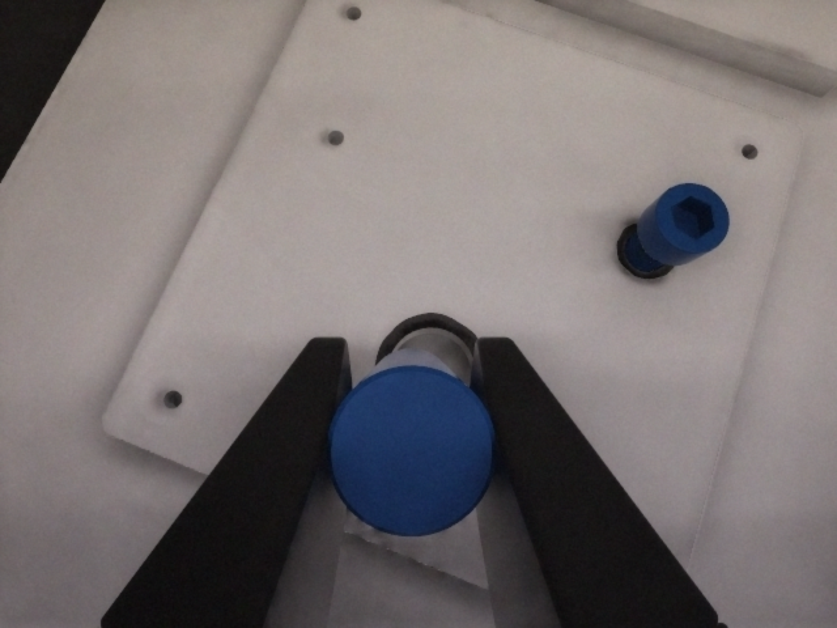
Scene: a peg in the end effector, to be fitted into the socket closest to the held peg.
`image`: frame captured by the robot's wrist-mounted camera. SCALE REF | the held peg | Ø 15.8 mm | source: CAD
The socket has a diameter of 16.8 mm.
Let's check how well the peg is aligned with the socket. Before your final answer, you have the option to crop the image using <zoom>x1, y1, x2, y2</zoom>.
<zoom>290, 250, 550, 510</zoom>
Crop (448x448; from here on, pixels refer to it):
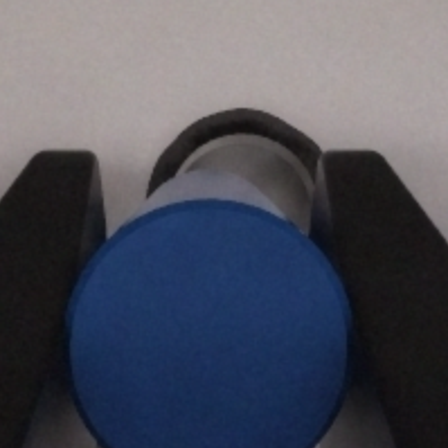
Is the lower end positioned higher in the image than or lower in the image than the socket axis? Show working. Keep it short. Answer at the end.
Lower end at [207, 243], socket at [243, 207]
Gap along the axis ≈ 4.1 mm
Pushed straight in, it lands at [207, 245]
Its miss has a component of 37.6 px toward the bottom of the picture
Scale that way ≈ 9.03 px/mm
Offset = 37.6 / 9.03 = 4.2 mm
=> lower
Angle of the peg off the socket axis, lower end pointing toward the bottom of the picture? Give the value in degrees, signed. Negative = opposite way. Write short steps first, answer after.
Lower end at [207, 243]
30 mm back along its center line: [208, 288]
If it were straight, that would be at [206, 223]
The difference has a component of 65.0 px toward the bottom of the picture
At about 13.55 px/mm, that's 65.0 / 13.55 = 4.8 mm
Its upper end leans asin(4.8 / 30) = 9° that way, so its lower end points toward the top of the picture
=> -9
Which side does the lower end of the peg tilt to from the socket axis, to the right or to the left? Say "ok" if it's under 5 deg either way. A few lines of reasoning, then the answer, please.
Lower end at [207, 243]
30 mm back along its center line: [208, 288]
If it were straight, that would be at [206, 223]
The difference has a component of 1.8 px to the right
At about 13.4 px/mm, that's 1.8 / 13.4 = 0.1 mm
Its upper end leans asin(0.1 / 30) = 0° that way
=> ok
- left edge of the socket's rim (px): [167, 207]
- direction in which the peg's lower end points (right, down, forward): [-0.02, 0.03, 1.00]
